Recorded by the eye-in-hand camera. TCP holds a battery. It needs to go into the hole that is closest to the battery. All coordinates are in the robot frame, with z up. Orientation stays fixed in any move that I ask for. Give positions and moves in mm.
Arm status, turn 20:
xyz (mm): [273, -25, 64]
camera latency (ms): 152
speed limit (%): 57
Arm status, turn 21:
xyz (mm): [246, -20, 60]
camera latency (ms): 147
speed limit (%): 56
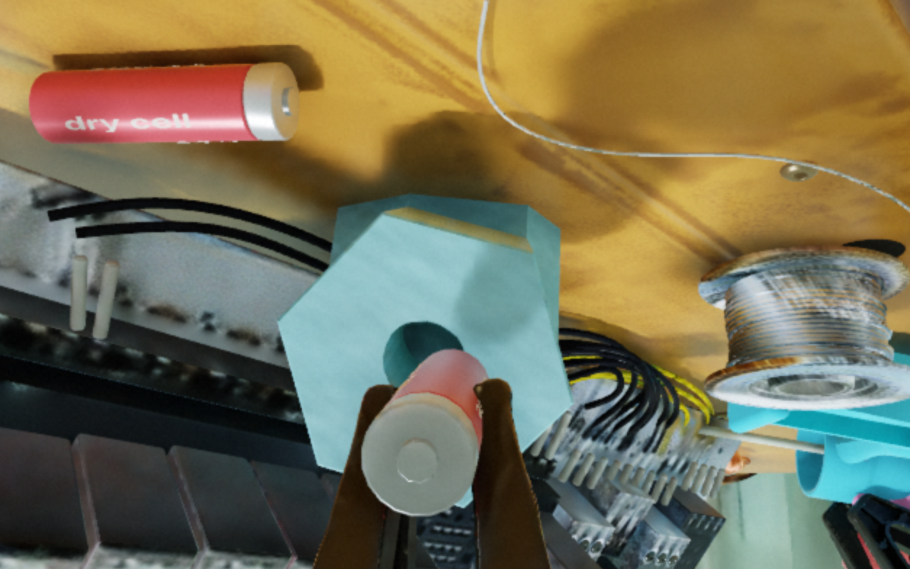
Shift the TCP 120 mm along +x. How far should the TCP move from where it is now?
[120, 0, 0]
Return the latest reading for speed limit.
56%
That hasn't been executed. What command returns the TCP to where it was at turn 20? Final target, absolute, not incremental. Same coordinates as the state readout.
[273, -25, 64]
